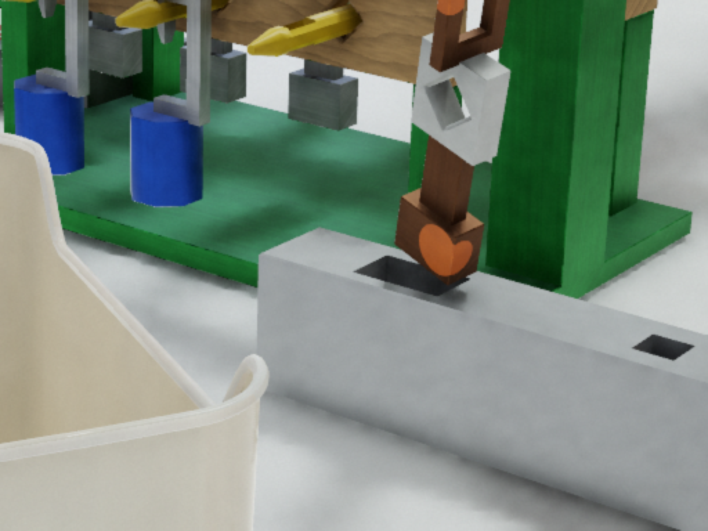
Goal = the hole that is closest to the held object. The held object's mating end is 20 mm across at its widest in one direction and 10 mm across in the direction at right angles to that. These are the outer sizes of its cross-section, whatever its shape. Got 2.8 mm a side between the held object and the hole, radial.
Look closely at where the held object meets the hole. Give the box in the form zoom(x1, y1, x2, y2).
zoom(170, 10, 580, 420)
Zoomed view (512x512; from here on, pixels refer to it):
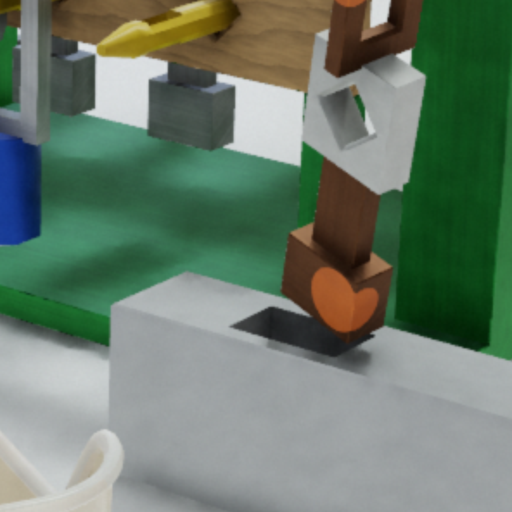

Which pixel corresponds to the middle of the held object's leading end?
(331, 310)

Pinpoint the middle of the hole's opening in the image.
(302, 331)

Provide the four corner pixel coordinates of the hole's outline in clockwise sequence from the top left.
(227, 326), (271, 305), (376, 335), (334, 357)

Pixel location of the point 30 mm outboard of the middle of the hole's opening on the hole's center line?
(309, 189)

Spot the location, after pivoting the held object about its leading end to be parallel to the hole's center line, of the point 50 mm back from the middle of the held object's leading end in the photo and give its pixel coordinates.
(344, 66)

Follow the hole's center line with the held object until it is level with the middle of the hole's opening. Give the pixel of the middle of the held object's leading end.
(329, 341)

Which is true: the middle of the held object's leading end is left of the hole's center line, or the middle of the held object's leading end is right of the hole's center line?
Right

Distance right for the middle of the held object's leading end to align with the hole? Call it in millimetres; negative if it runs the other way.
-5.6

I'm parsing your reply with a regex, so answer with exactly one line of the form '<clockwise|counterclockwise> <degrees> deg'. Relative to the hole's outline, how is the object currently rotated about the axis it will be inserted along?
clockwise 13 deg

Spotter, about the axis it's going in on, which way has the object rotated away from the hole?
Clockwise

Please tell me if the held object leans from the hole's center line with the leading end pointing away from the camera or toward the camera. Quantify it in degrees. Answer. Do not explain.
Away, 17°

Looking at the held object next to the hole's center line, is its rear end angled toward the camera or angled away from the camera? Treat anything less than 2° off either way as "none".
Toward

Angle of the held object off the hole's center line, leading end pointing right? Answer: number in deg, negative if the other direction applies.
-4

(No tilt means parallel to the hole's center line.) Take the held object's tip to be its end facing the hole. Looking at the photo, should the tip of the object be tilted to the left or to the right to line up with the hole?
To the right.

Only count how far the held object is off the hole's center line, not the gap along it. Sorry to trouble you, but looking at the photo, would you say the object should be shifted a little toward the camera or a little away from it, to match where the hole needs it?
away
